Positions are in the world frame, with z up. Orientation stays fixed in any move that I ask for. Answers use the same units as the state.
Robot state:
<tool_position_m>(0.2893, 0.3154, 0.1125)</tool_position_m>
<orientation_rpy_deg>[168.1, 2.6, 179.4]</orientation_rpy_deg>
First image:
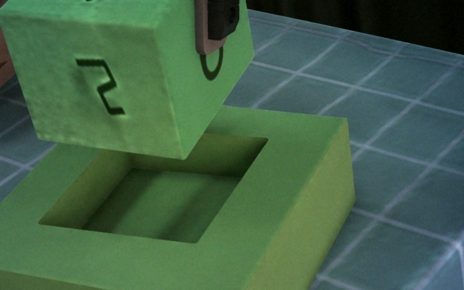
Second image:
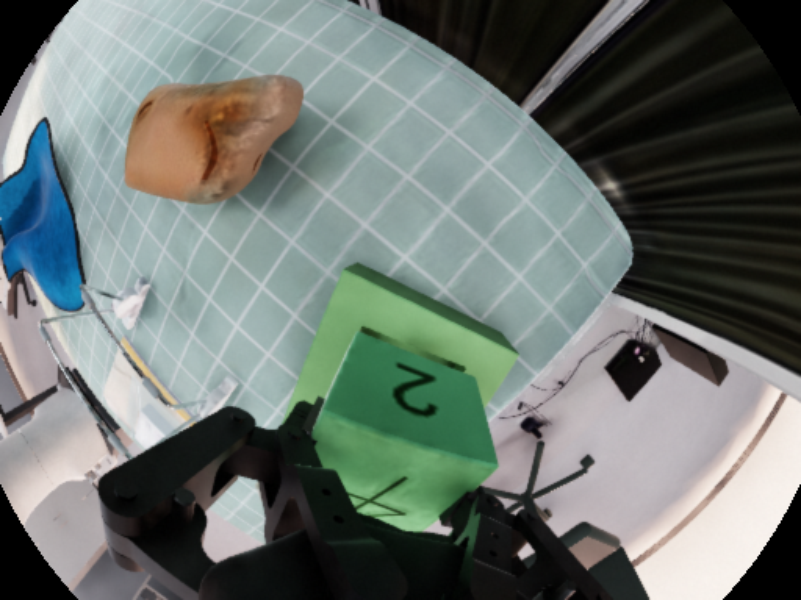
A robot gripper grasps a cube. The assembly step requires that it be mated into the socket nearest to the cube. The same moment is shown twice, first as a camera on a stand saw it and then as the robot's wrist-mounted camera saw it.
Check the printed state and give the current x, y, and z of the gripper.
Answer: (0.2893, 0.3154, 0.1125)
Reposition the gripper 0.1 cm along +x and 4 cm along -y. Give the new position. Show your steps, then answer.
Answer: Now at (0.2893, 0.3154, 0.1125)
Move by (0.0010, -0.0400, 0.0000)
x: 0.2893 + 0.0010 = 0.2903
y: 0.3154 - 0.0400 = 0.2754
z: 0.1125 + 0.0000 = 0.1125
So: (0.2903, 0.2754, 0.1125)
